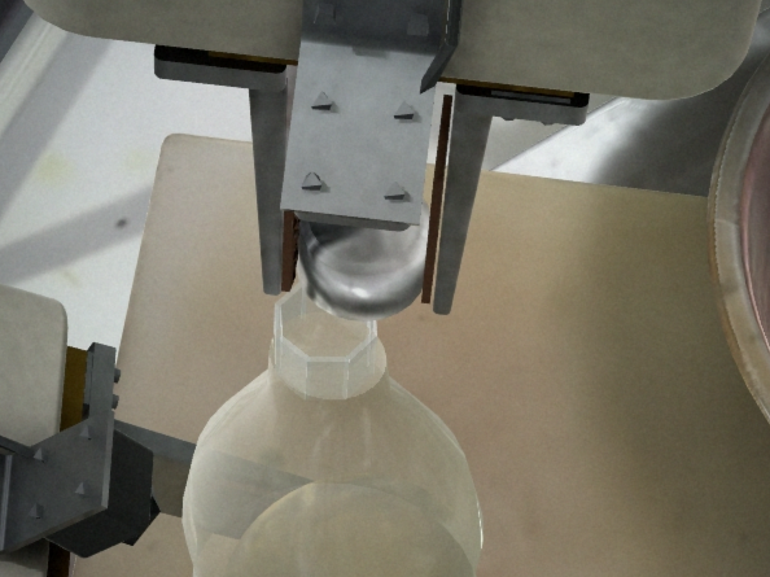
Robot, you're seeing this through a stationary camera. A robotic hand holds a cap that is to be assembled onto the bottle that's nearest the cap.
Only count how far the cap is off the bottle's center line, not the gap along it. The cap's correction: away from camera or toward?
Toward the camera.

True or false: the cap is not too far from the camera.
False

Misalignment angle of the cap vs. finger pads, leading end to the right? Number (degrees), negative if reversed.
0
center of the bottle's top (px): (325, 319)
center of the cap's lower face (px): (361, 267)
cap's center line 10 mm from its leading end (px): (363, 241)
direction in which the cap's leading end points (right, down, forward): [-0.05, 0.57, 0.82]
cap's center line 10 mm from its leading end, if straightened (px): (363, 242)
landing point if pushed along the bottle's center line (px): (361, 276)
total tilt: 1°
